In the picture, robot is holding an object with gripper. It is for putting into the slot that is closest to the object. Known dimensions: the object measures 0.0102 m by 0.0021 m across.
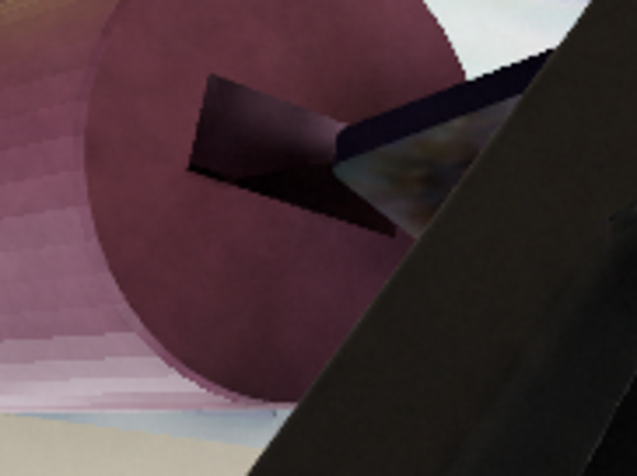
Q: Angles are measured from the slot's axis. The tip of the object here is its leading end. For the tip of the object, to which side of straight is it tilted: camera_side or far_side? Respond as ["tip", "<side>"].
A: ["tip", "camera_side"]
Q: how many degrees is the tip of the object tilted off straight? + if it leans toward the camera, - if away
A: +18.8°
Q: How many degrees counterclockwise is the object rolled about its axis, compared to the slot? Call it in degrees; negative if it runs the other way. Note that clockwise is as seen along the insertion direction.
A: -11.0
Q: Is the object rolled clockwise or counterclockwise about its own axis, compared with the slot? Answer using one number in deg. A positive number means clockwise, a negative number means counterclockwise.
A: 11.0
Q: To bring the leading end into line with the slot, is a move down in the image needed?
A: no
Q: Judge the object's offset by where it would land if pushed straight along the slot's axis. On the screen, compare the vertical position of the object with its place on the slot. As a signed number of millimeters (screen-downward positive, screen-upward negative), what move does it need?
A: -2.7 mm
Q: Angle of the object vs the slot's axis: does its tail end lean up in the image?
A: yes
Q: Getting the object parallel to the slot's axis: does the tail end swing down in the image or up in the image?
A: down
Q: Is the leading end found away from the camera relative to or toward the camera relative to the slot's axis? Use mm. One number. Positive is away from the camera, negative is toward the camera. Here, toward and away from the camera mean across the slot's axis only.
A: 2.5
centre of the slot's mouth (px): x=306, y=159
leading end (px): x=388, y=199
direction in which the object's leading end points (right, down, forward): [-0.88, 0.33, 0.34]
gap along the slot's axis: 3.1 mm
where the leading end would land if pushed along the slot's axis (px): x=351, y=205
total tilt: 21.2°
